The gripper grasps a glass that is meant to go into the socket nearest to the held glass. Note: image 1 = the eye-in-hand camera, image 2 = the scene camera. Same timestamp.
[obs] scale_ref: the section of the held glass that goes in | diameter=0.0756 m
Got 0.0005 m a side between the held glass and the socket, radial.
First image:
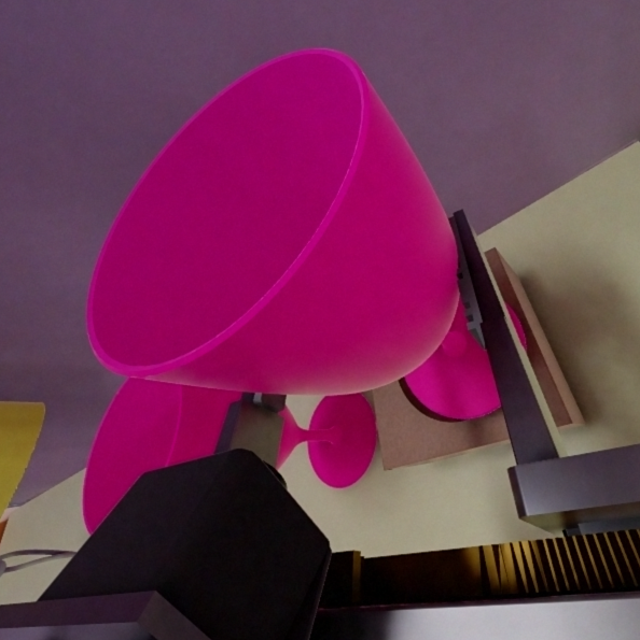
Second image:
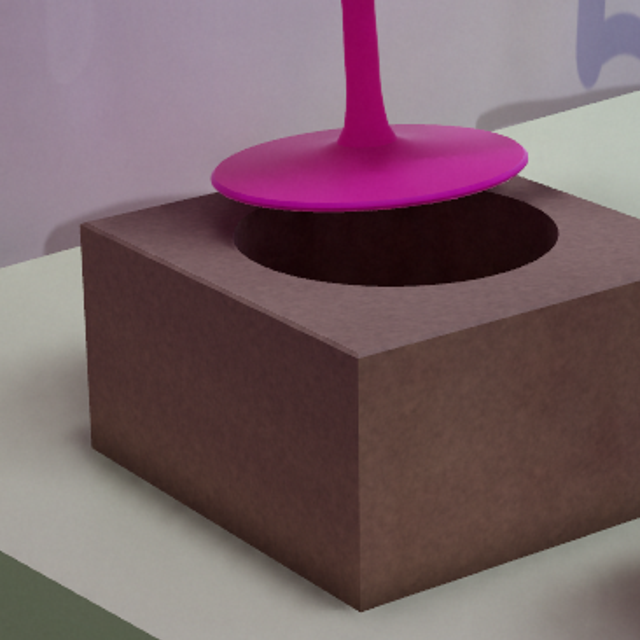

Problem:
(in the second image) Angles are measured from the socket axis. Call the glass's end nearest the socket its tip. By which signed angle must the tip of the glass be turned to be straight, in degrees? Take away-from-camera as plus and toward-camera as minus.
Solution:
+3°

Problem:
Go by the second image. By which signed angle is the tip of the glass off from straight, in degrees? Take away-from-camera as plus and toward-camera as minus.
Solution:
-3°
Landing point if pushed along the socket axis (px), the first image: [465, 350]
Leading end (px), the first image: [458, 346]
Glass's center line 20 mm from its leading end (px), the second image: [363, 87]
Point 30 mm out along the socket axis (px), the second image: [394, 108]

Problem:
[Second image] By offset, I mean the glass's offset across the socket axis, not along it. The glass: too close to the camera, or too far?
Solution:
Too far

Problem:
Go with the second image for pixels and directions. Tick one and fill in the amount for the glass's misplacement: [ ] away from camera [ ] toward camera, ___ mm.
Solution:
Away from camera, 11.4 mm
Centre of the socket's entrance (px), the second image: [395, 231]
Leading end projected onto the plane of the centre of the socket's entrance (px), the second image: [369, 217]
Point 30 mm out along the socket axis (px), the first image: [424, 345]
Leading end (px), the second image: [369, 170]

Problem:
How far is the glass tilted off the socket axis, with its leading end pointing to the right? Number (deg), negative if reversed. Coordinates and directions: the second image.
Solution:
3
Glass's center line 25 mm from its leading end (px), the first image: [443, 336]
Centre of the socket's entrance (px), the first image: [446, 353]
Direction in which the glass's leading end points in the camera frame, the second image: [0.08, 0.94, 0.33]
